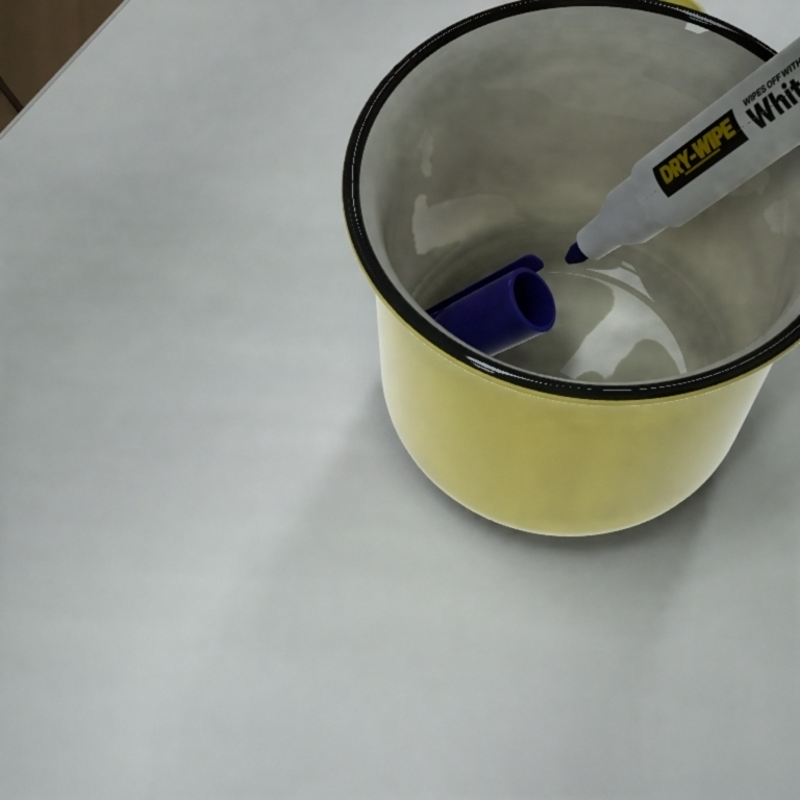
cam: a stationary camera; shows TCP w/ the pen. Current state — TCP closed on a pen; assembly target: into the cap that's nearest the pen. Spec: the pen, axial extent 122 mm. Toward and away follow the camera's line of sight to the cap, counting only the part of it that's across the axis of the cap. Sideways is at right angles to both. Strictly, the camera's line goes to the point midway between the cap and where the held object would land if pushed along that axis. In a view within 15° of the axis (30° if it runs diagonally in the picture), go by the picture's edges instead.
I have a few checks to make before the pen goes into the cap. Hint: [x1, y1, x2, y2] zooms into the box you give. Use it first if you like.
[440, 110, 670, 340]
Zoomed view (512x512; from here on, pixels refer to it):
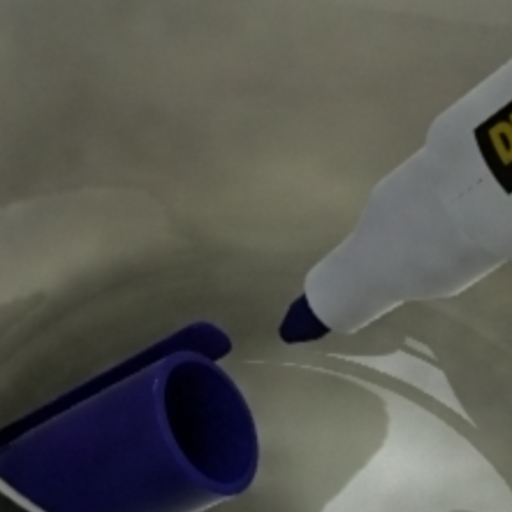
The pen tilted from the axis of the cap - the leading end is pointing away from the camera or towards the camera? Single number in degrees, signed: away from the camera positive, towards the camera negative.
7
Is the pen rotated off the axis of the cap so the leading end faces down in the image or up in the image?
down
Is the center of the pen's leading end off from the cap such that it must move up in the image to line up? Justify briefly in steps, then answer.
Leading end at (283,336), cap at (209,422)
Gap along the axis ≈ 13.1 mm
Pushed straight in, it lands at (183,387)
Its miss has a component of 41.9 px up in the image
Scale that way ≈ 9.95 px/mm
Offset = 41.9 / 9.95 = 4.2 mm
Answer: no
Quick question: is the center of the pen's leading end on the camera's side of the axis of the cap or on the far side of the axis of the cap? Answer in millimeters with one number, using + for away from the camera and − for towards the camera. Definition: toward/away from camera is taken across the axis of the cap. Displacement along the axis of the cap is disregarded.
-1.4
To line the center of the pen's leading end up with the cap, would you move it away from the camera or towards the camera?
away
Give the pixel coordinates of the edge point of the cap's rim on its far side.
(242,405)
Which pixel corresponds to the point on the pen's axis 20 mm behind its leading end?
(424,233)
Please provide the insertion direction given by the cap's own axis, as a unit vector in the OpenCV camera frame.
[-0.66, 0.30, 0.68]
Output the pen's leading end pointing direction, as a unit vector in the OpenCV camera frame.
[-0.52, 0.37, 0.77]
